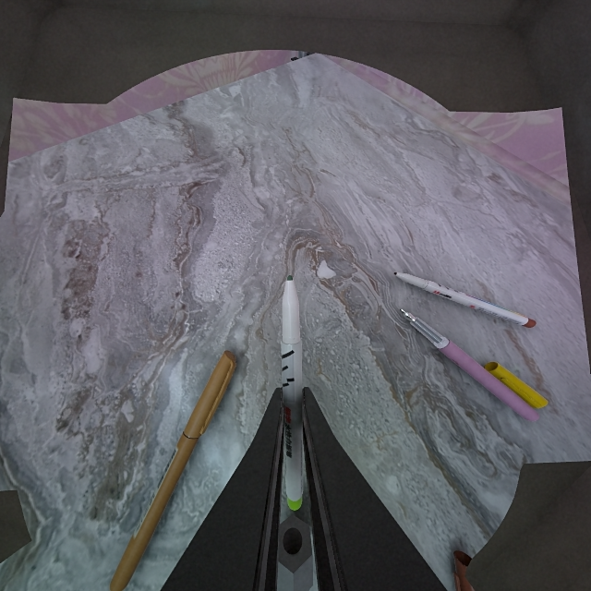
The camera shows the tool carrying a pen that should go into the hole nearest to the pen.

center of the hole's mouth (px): (292, 540)
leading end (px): (294, 500)
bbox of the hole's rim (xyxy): [282, 527, 302, 554]
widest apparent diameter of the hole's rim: 27 px
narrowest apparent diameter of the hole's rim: 19 px
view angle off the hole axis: 38°
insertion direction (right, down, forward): [0.01, 1.00, -0.04]
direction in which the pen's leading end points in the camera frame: [0.02, 0.99, 0.17]
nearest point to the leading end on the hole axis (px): (292, 506)
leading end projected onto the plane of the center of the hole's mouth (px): (295, 533)
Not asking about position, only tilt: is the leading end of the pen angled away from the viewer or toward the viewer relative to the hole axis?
away
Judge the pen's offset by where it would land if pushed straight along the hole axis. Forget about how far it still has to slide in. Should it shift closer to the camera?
Yes
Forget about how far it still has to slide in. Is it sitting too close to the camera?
No
